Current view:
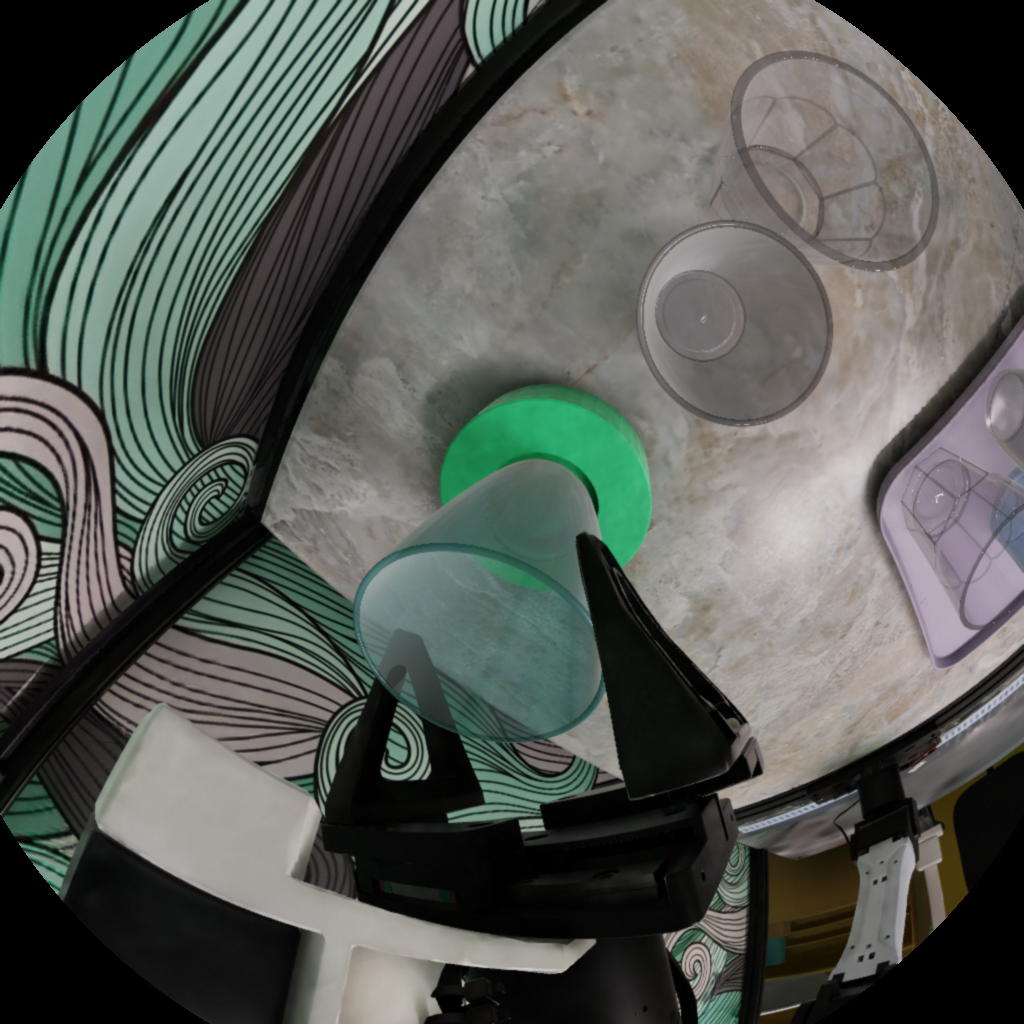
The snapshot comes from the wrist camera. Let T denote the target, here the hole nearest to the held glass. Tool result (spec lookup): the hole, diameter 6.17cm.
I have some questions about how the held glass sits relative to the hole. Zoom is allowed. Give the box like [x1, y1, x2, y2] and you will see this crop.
[390, 380, 820, 810]
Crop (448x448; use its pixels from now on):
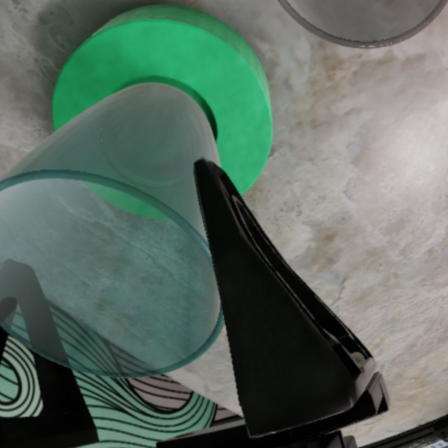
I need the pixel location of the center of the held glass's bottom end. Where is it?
x=155, y=135
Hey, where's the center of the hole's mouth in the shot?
x=157, y=131
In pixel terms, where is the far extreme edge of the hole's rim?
x=139, y=176
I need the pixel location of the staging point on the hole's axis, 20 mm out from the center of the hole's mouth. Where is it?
x=149, y=151
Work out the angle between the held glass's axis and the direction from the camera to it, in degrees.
25
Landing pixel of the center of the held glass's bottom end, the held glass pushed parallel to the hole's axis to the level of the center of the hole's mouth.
x=156, y=131
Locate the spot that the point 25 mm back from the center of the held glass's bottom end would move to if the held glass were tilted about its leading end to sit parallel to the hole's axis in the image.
x=144, y=161
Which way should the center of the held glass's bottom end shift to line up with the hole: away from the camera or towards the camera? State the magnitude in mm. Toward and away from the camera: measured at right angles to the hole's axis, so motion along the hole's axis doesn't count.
0 mm
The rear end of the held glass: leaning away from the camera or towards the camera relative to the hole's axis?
towards
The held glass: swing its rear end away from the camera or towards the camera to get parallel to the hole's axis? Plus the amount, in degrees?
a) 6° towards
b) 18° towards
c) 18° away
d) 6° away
d
